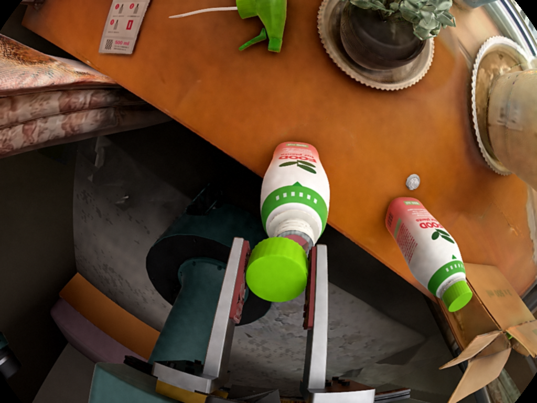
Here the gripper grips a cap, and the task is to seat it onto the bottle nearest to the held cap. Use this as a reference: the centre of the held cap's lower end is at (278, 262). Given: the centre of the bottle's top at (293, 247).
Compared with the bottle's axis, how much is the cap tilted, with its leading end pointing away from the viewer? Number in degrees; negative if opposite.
8
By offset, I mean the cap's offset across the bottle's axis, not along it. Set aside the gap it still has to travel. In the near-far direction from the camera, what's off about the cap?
It's too near the camera.
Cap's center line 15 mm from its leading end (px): (276, 279)
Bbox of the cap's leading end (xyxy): [250, 236, 307, 284]
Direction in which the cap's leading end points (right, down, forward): [0.13, -0.32, 0.94]
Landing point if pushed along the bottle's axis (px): (281, 243)
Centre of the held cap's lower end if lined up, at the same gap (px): (292, 266)
